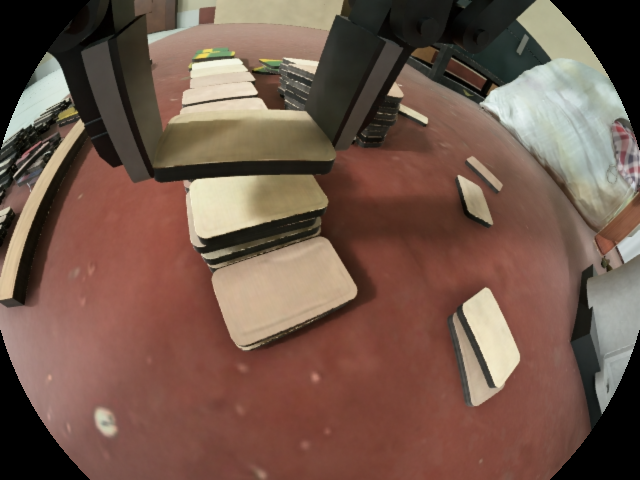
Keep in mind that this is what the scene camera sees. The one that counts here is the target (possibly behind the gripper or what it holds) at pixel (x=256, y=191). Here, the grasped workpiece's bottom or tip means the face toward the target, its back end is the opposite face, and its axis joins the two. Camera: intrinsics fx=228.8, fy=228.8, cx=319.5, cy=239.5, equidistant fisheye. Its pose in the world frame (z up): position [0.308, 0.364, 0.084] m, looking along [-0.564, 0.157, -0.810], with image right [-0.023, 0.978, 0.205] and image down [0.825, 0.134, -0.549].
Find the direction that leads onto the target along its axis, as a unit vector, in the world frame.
[0.00, 0.00, -1.00]
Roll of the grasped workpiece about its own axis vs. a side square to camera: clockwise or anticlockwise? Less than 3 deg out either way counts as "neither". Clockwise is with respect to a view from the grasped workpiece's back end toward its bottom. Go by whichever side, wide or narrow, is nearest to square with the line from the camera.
neither
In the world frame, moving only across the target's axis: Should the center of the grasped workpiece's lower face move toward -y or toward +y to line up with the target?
+y
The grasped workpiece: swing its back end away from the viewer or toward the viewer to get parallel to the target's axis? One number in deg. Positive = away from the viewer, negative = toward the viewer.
0
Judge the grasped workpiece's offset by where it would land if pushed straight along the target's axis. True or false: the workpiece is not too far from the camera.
True
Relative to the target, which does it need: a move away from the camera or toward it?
away
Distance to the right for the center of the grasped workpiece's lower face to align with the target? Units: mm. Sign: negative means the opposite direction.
+4.4
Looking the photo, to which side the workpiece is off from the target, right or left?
Left
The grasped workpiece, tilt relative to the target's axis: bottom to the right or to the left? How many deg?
left, 1 deg
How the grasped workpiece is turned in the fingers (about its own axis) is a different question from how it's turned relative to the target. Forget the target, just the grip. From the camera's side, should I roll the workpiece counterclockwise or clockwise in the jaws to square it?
counterclockwise
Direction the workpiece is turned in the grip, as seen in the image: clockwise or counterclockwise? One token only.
clockwise
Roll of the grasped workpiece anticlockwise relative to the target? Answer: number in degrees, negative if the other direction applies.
-13
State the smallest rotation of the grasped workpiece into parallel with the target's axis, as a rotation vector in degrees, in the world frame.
[1, 1, 0]
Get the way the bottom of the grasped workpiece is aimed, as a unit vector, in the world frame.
[0.01, -0.01, -1.00]
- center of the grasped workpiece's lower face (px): (242, 144)
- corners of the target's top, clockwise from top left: (188, 180), (301, 158), (333, 206), (196, 241)
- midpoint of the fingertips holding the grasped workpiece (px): (240, 127)
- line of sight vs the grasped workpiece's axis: 57 deg
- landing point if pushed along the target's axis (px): (244, 196)
